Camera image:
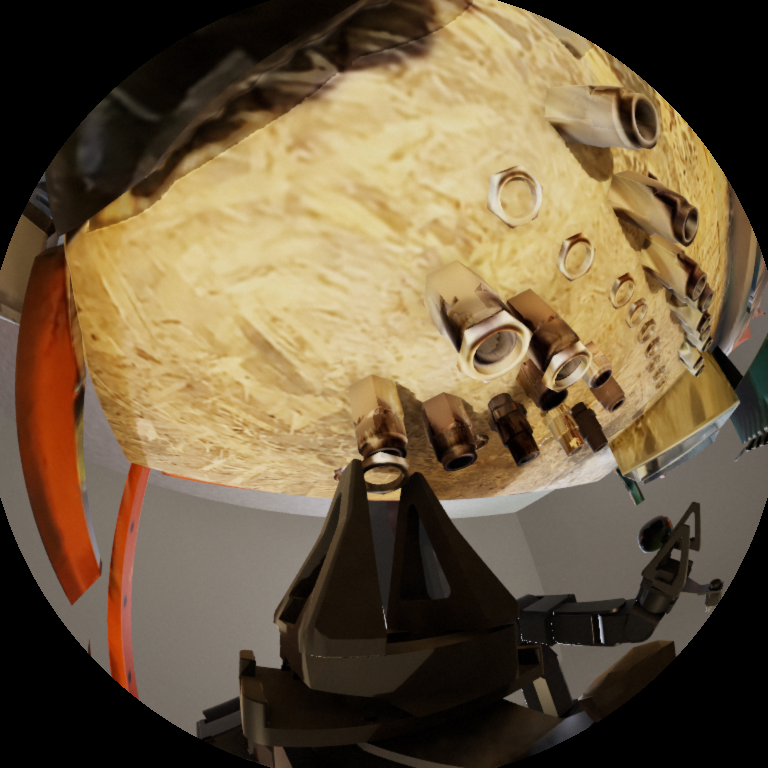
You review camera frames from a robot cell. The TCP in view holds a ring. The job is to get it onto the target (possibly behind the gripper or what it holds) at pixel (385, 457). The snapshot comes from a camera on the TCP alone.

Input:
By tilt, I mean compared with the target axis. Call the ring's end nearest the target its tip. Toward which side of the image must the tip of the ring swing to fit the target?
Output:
Left
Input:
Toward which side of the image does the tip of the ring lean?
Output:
Right
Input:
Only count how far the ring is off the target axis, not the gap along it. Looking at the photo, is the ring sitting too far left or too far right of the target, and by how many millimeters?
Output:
Too far left, 3 mm
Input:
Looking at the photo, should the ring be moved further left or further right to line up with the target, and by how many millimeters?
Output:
Further right, 3 mm
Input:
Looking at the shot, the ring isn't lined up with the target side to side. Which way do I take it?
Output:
Right
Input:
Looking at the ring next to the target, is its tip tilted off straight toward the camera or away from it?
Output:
Its tip is tilted off away from the camera.
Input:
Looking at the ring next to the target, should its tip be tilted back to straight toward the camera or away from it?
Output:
Its tip should be tilted back toward the camera.
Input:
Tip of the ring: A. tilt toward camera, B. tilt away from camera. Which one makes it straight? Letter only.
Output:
A
